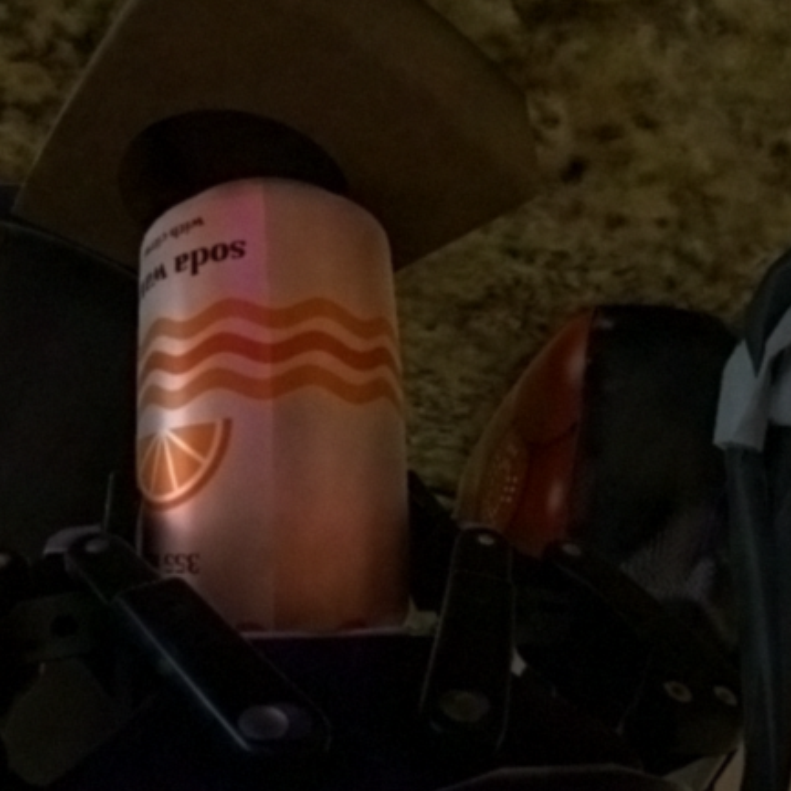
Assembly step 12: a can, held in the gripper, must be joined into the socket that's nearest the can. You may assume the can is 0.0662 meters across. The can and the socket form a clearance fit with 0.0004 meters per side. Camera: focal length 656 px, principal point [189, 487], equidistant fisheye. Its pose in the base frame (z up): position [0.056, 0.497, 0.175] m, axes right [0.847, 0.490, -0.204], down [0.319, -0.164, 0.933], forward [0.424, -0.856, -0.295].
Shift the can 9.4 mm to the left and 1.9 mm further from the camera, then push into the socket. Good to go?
No. Swing the can's rear end 12° to the left and 11° nearer to the camera, pivoting on its leading end. Then make that move, and slide it straight in.

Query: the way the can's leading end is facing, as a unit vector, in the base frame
[-0.27, 0.07, -0.96]

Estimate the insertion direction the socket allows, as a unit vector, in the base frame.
[0.00, 0.00, -1.00]

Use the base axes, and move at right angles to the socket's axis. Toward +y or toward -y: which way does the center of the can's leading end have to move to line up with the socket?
-y

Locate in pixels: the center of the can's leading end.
[263, 221]

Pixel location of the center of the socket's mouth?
[233, 200]

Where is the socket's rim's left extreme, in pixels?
[117, 179]

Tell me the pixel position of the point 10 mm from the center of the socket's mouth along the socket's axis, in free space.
[227, 226]

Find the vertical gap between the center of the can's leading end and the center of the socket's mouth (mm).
7.0 mm

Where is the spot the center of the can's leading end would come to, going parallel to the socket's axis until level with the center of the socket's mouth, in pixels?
[267, 203]

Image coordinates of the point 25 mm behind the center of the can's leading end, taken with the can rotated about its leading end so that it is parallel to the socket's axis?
[249, 293]

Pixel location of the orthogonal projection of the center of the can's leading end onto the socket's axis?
[228, 218]
